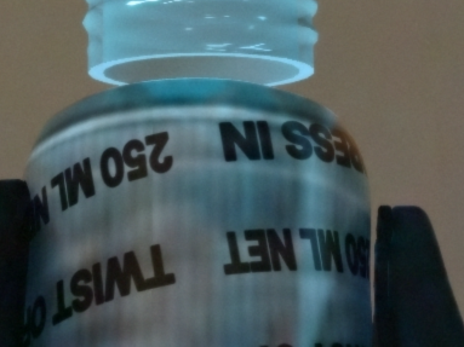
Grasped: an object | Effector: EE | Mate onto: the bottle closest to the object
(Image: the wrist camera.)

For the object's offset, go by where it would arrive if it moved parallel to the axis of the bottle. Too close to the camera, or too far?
Too close.
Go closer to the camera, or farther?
Farther.
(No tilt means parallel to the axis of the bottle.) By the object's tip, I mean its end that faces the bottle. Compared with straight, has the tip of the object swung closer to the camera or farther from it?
farther
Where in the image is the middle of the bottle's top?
(201, 73)
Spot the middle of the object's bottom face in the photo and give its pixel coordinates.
(194, 142)
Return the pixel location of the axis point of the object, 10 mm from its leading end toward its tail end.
(195, 242)
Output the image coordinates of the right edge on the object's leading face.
(356, 141)
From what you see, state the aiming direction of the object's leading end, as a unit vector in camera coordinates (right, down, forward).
[0.01, -0.83, 0.55]
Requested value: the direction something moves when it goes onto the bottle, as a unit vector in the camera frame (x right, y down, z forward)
[0.00, -0.95, 0.30]
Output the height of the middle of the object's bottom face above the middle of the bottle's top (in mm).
8.0
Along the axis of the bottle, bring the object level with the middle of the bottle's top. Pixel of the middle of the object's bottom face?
(193, 60)
